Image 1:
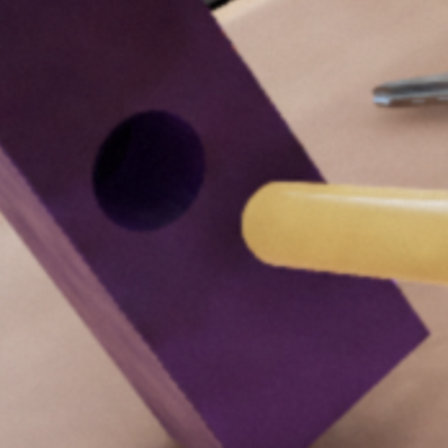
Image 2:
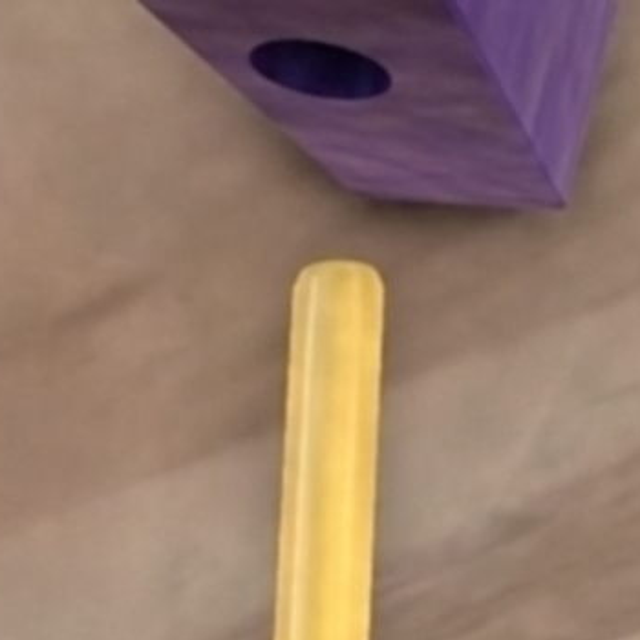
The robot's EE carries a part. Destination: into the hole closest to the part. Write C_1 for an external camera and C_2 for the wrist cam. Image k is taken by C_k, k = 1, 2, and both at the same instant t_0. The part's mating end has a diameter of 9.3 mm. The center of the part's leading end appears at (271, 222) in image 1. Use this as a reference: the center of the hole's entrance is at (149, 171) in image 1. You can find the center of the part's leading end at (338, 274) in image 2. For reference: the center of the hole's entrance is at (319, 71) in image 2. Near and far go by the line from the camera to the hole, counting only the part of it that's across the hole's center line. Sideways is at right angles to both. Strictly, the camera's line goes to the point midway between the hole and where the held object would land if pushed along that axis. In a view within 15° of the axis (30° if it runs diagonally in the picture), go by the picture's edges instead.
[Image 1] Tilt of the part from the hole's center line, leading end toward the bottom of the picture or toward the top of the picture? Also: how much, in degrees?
13° down

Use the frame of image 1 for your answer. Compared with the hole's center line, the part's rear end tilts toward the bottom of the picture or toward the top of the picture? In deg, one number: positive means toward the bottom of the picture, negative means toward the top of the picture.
-13

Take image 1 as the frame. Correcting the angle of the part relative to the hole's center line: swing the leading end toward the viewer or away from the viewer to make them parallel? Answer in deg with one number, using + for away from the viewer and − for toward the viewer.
1

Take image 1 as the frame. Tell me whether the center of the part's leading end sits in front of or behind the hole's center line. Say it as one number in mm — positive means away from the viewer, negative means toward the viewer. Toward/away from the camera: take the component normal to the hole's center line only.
6.6

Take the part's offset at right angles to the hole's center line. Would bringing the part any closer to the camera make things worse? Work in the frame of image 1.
No
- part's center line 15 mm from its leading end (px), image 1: (354, 229)
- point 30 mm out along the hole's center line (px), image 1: (281, 239)
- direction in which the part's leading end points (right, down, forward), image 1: [-0.63, -0.04, 0.78]
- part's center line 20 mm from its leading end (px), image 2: (329, 473)
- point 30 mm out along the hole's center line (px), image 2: (257, 397)
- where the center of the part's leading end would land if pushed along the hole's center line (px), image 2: (375, 95)
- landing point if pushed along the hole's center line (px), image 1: (199, 186)

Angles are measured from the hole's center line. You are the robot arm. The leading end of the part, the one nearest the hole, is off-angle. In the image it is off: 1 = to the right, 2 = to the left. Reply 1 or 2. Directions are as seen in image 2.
2

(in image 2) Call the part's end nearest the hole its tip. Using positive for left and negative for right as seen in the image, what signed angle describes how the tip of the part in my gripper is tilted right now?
9°
